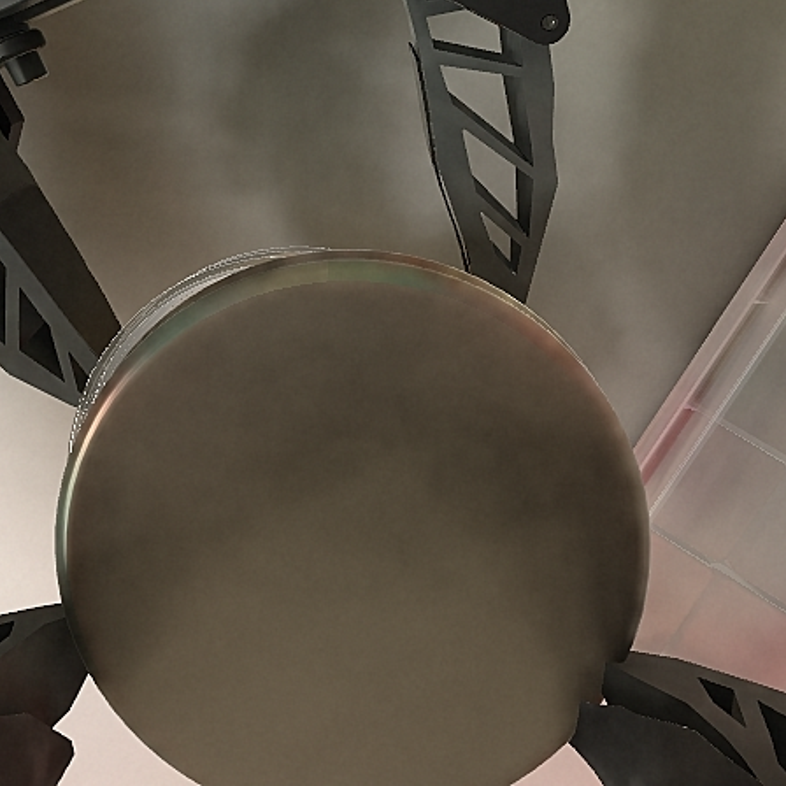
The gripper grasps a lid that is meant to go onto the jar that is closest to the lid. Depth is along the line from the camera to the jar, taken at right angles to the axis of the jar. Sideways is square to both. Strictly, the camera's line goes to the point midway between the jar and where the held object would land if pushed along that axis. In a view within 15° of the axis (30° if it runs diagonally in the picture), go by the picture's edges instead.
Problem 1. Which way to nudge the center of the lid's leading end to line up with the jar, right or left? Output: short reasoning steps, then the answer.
Leading end at [350, 529], jar at [285, 496]
Gap along the axis ≈ 12.6 mm
Pushed straight on, it lands at [362, 500]
Its miss has a component of 68.5 px right
Scale that way ≈ 6.04 px/mm
Offset = 68.5 / 6.04 = 11.3 mm
Final answer: left

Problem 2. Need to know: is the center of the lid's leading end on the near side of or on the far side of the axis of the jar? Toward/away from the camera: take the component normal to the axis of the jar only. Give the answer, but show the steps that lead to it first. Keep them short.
Leading end at [350, 529], jar at [285, 496]
Gap along the axis ≈ 12.6 mm
Pushed straight on, it lands at [362, 500]
Its miss has a component of 36.8 px to the near side
Scale that way ≈ 5.74 px/mm
Offset = 36.8 / 5.74 = 6.4 mm
Final answer: near side

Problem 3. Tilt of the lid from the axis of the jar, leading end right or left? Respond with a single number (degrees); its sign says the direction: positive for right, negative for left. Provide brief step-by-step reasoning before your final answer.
Leading end at [350, 529]
10 mm back along its center line: [350, 563]
If it were straight, that would be at [339, 557]
The difference has a component of 12.8 px right
At about 7.55 px/mm, that's 12.8 / 7.55 = 1.7 mm
Its tail end leans asin(1.7 / 10) = 10° that way, so its leading end points left
Final answer: -10

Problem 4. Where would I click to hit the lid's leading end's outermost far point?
[223, 752]

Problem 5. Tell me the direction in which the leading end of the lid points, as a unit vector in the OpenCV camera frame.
[0.02, -0.13, 0.99]

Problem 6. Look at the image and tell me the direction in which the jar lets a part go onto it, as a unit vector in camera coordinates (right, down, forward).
[0.17, -0.05, 0.98]
